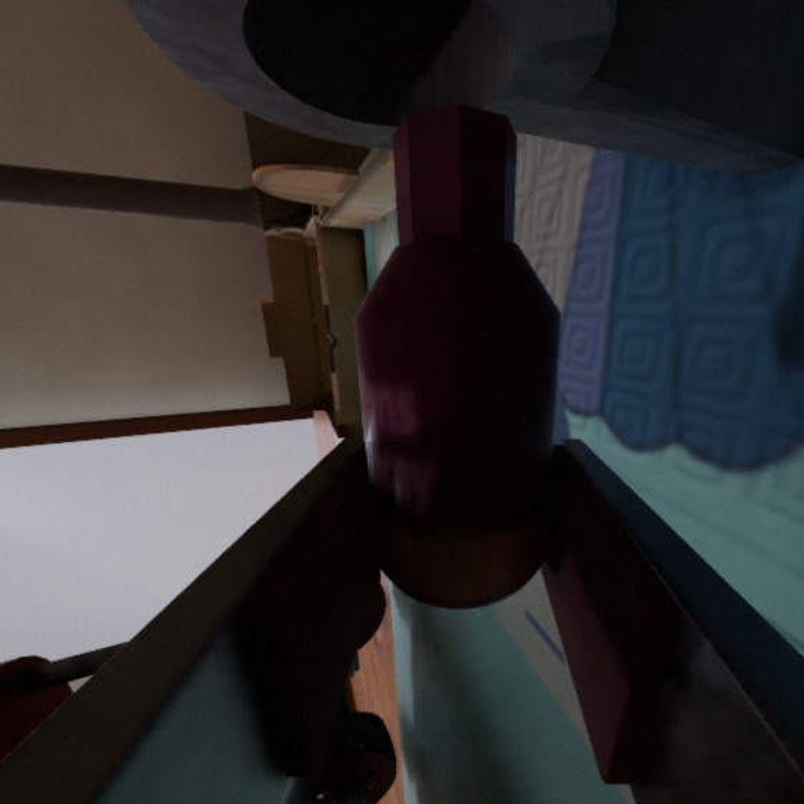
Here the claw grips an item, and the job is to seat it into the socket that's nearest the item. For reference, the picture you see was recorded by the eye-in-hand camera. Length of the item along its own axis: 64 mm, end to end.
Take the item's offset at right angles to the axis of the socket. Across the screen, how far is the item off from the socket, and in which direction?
8.5 mm to the right
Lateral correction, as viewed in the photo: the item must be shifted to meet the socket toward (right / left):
Left
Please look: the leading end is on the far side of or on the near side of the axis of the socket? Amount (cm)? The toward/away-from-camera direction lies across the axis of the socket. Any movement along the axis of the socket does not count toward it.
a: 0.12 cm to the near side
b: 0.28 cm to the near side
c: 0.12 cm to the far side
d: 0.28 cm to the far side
b
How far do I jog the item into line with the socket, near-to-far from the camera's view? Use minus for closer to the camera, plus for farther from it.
+2.8 mm
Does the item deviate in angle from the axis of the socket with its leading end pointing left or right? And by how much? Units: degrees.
left, 1.2 degrees
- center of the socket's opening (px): (387, 68)
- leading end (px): (455, 136)
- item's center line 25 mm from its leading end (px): (458, 339)
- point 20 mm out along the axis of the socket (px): (395, 247)
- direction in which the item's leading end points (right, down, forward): [-0.02, -0.94, -0.35]
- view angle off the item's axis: 70.4 degrees
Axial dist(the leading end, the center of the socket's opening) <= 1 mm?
no
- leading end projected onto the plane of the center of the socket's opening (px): (455, 58)
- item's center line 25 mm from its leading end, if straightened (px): (454, 338)
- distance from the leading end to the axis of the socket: 0.89 cm
